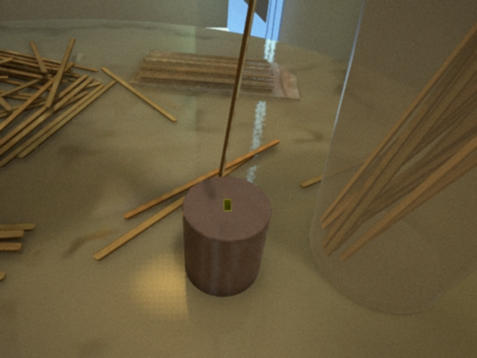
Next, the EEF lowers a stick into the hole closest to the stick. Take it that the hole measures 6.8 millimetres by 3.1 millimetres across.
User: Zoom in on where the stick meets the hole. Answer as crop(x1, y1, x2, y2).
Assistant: crop(160, 130, 280, 250)
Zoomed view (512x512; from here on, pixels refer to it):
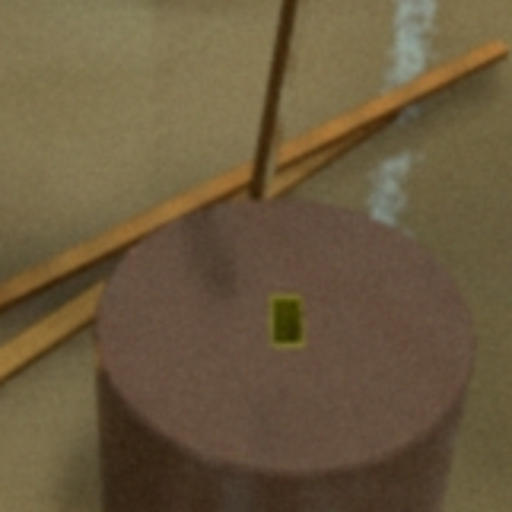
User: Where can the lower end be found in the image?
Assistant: [259, 195]
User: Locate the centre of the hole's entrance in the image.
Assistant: [286, 320]
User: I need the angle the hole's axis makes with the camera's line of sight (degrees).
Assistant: 44°
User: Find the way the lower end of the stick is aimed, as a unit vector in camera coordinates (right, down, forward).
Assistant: [-0.17, 0.75, 0.64]
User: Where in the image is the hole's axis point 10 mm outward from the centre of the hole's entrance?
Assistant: [292, 251]
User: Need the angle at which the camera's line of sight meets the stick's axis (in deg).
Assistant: 50°
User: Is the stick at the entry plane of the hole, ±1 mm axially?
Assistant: No
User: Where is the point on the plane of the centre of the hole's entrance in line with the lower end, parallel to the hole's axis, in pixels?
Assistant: [251, 318]
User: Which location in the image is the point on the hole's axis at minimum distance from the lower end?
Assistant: [297, 197]
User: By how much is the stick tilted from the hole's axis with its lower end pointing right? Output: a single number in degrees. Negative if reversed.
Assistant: -5
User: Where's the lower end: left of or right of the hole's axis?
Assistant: Left
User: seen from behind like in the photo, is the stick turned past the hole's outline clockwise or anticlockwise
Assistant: clockwise
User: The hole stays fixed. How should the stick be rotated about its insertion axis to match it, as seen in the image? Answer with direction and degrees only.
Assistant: counterclockwise 18 degrees
